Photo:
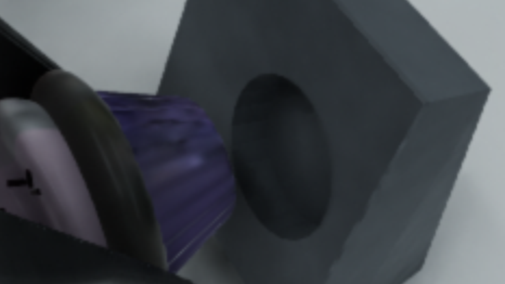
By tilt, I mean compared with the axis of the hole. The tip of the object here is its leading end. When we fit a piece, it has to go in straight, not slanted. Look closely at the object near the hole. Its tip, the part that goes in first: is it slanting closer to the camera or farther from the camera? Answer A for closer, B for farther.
A
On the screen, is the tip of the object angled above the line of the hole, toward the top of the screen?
Yes
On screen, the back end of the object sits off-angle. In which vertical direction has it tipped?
Down
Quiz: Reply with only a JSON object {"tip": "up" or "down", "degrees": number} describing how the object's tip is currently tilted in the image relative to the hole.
{"tip": "up", "degrees": 9}
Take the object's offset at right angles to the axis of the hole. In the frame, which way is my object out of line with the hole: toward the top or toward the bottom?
top
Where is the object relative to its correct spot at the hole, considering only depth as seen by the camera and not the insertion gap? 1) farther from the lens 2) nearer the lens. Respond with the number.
1
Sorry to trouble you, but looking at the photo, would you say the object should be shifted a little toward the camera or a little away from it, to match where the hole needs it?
toward
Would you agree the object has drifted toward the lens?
No
